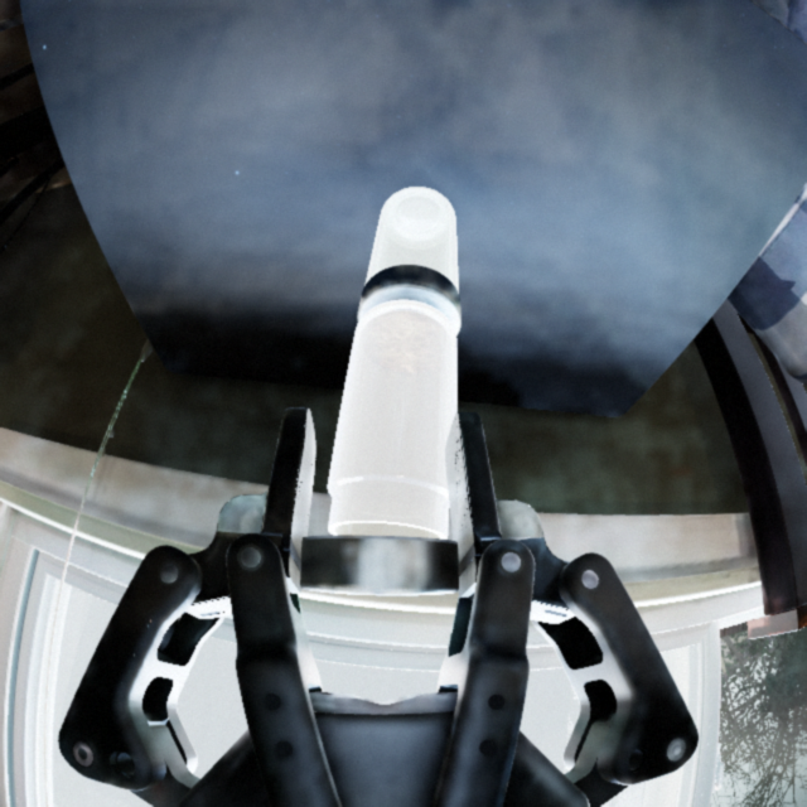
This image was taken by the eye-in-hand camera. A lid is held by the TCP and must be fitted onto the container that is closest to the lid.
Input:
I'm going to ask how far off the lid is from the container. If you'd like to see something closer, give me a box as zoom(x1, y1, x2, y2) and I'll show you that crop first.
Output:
zoom(300, 410, 570, 680)
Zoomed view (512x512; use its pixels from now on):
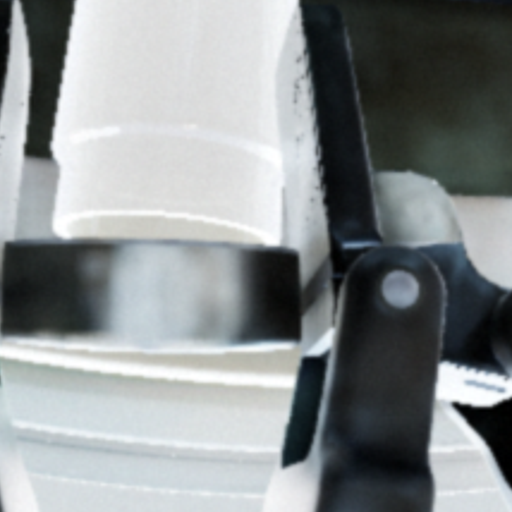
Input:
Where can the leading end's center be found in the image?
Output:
[149, 254]
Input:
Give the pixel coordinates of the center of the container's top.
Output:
[165, 241]
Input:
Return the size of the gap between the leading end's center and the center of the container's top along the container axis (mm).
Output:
6.1
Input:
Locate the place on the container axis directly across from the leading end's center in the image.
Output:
[162, 276]
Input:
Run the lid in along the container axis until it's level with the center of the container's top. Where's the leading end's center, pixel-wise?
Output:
[153, 214]
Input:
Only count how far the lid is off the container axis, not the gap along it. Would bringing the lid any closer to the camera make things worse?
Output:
Yes
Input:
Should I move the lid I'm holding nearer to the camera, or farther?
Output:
I should move it farther.
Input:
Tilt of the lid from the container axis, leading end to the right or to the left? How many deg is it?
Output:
5 degrees left
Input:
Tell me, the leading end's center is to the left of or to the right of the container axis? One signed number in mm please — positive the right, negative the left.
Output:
-2.3
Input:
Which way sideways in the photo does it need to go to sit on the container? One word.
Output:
right
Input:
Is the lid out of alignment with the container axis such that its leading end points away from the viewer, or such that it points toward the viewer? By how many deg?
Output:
7 degrees toward
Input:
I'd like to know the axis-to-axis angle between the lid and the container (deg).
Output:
8
